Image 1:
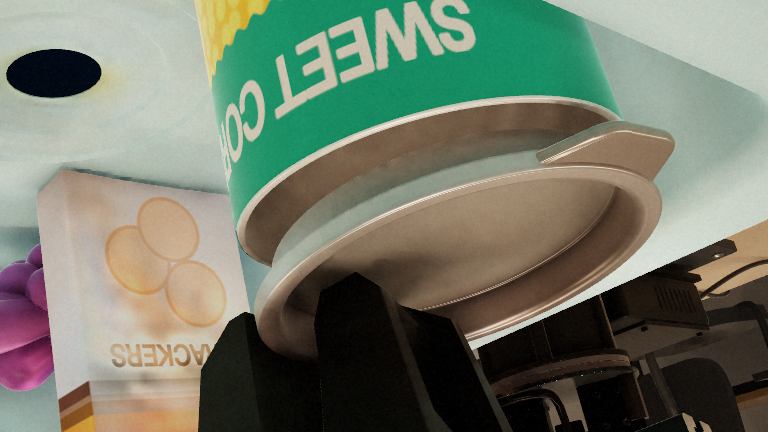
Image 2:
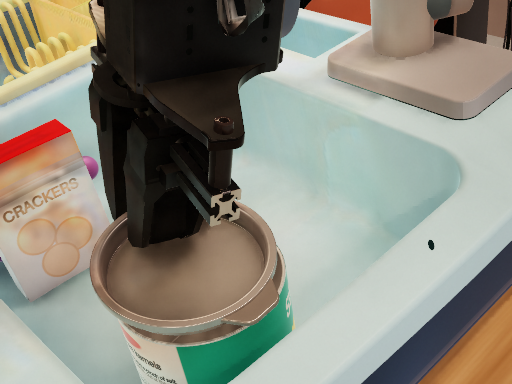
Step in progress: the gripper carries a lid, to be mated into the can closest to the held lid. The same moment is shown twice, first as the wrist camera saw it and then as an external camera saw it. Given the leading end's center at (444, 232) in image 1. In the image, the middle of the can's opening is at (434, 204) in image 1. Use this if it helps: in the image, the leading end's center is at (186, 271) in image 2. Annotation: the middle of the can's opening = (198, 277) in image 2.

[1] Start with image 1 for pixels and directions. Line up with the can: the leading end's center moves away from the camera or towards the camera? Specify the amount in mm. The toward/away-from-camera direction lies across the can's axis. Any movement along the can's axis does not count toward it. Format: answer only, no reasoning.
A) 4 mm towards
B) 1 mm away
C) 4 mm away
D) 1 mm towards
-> A
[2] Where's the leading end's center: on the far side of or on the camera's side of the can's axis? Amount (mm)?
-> Far side, 4 mm
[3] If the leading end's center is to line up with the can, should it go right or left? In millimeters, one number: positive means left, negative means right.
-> 0
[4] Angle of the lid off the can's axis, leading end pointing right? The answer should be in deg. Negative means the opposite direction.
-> -3
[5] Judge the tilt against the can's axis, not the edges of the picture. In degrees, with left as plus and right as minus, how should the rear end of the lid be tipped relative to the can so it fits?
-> +3°
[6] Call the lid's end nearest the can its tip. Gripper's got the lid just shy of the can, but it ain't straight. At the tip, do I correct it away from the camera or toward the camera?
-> Toward
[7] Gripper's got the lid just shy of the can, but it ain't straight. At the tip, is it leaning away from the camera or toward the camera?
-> Away
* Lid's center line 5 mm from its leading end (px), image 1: (454, 260)
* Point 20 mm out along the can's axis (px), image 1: (468, 329)
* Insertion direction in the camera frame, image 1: [-0.23, -0.91, 0.36]
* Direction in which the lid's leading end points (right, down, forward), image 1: [-0.27, -0.86, 0.44]
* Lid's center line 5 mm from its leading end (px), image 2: (184, 261)
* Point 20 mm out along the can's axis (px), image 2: (186, 232)
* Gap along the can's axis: 4 mm
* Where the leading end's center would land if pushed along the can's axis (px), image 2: (188, 279)
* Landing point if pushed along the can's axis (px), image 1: (438, 211)
